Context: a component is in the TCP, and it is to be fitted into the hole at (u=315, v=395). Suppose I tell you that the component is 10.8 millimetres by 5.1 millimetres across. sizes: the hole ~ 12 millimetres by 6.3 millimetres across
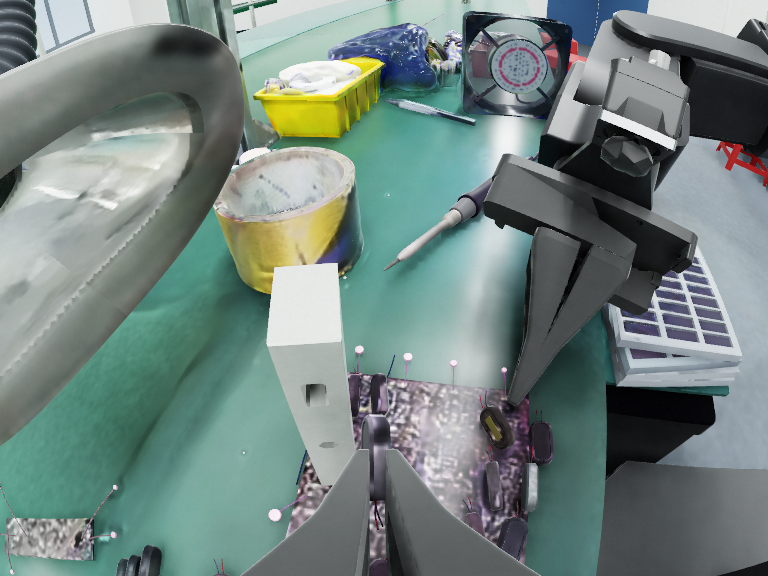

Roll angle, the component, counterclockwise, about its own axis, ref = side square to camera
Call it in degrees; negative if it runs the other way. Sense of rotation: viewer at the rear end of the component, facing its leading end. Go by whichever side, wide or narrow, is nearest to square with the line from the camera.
-14

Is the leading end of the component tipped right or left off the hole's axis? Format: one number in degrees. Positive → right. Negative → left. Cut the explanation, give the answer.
+5

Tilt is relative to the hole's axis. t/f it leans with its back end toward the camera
false

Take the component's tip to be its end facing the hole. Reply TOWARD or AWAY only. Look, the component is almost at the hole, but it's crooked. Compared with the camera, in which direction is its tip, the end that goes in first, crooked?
TOWARD

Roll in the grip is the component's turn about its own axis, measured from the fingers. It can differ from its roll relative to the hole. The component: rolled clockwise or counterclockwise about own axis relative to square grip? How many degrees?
Clockwise, 14°

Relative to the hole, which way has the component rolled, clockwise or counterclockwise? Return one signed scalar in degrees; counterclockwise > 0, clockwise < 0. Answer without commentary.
-13

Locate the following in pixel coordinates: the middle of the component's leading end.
[375, 414]

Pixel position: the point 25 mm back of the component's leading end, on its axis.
[375, 513]

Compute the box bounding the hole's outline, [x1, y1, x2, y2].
[299, 383, 329, 407]

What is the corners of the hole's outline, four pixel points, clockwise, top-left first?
[299, 384], [325, 383], [329, 405], [306, 407]

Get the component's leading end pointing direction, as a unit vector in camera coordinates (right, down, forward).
[-0.01, -0.93, 0.36]

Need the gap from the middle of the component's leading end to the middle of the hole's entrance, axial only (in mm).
6.8 mm

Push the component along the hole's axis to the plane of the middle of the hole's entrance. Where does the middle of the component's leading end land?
[372, 391]

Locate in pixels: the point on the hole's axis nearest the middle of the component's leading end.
[316, 419]

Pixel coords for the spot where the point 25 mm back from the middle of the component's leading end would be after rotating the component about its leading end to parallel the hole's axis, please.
[387, 513]
